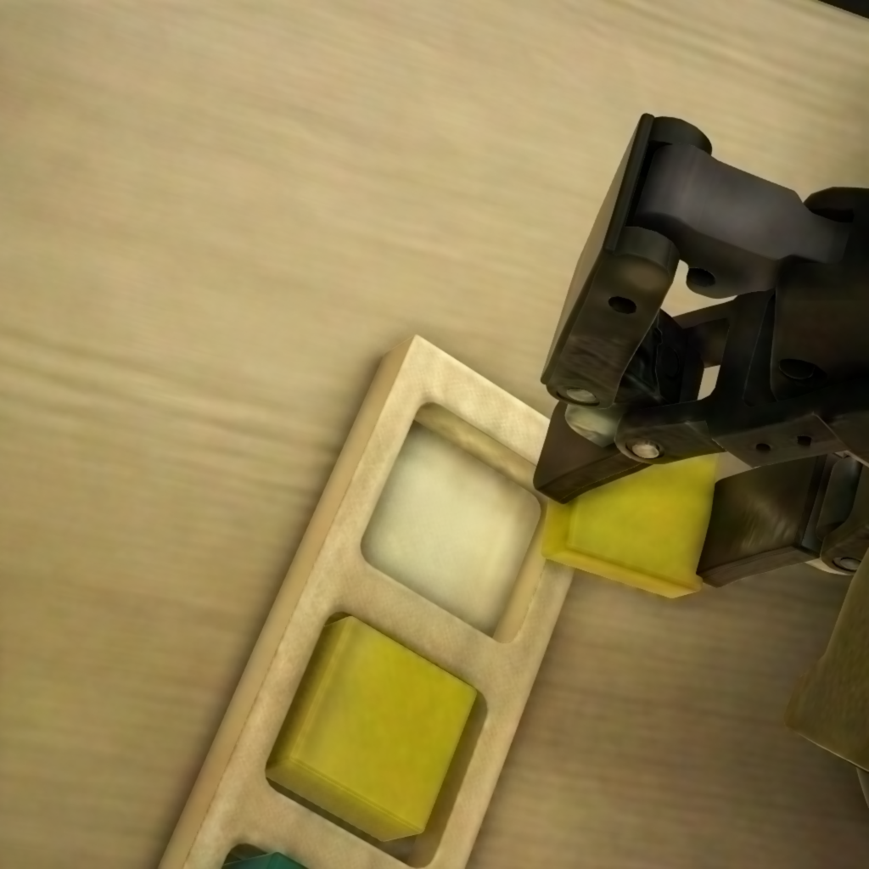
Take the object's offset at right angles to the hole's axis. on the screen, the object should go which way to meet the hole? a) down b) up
b

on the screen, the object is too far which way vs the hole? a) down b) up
a

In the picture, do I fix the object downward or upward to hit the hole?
Fix it upward in the picture.

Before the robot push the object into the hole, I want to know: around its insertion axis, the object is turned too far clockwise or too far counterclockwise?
Too far counterclockwise

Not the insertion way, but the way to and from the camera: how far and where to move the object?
20.8 mm closer to the camera

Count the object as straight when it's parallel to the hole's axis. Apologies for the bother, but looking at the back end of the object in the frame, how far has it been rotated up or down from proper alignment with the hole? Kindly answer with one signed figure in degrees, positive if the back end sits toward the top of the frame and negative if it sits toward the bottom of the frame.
-2°

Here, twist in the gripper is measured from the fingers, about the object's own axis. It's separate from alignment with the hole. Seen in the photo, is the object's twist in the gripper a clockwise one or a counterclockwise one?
It's a counterclockwise twist.

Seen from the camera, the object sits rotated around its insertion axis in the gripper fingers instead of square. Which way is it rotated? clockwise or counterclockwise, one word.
counterclockwise

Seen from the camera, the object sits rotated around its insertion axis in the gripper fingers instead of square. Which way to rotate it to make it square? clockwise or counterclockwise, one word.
clockwise
